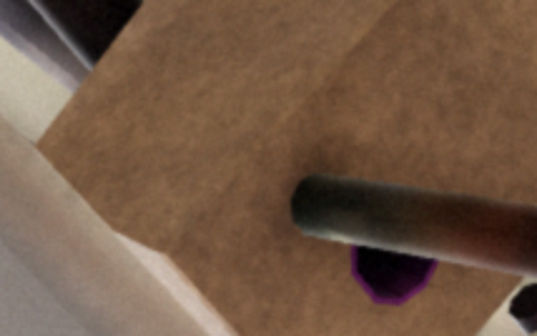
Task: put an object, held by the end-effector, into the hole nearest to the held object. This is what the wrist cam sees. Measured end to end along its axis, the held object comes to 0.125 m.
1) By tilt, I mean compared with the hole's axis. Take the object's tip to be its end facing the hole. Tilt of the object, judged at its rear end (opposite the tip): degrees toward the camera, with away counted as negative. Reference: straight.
2.0°
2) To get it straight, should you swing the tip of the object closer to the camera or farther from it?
closer
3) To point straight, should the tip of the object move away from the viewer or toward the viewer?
toward
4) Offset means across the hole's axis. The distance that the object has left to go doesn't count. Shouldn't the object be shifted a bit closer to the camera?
No
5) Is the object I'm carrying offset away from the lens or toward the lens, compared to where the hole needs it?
It's offset toward the lens.
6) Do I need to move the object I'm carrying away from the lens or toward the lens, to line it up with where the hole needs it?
I need to move it away from the lens.
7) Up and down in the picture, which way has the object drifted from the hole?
Up
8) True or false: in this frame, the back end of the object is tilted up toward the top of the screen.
True
